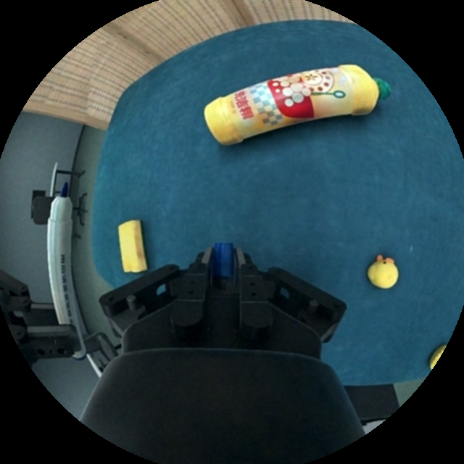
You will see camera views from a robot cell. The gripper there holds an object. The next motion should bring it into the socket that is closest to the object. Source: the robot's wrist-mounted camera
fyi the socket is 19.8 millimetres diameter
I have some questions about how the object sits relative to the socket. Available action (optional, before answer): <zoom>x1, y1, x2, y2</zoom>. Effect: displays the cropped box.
<zoom>180, 210, 280, 310</zoom>
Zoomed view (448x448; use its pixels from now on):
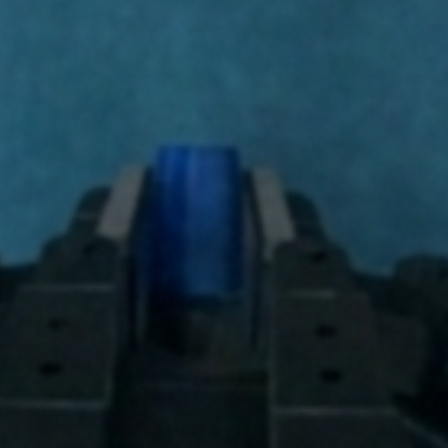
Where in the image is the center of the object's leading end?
(195, 287)
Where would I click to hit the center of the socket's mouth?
(189, 332)
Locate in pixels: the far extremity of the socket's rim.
(194, 310)
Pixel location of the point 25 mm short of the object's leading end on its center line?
(197, 165)
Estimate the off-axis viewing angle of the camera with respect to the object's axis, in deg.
80 degrees
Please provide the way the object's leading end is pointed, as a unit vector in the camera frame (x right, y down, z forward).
[-0.02, 1.00, -0.08]
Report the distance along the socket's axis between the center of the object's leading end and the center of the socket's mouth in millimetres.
4.1 mm
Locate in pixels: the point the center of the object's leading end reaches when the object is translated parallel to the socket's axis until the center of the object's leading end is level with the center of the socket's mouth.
(190, 304)
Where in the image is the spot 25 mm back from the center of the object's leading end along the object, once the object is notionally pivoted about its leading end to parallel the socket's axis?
(224, 173)
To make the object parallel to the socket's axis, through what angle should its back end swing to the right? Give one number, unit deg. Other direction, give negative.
13
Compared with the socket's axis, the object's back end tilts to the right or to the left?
Left
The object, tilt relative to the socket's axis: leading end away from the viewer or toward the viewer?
Toward
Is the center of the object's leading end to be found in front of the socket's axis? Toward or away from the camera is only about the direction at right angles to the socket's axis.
No
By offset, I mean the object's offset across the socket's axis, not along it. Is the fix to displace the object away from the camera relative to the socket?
No
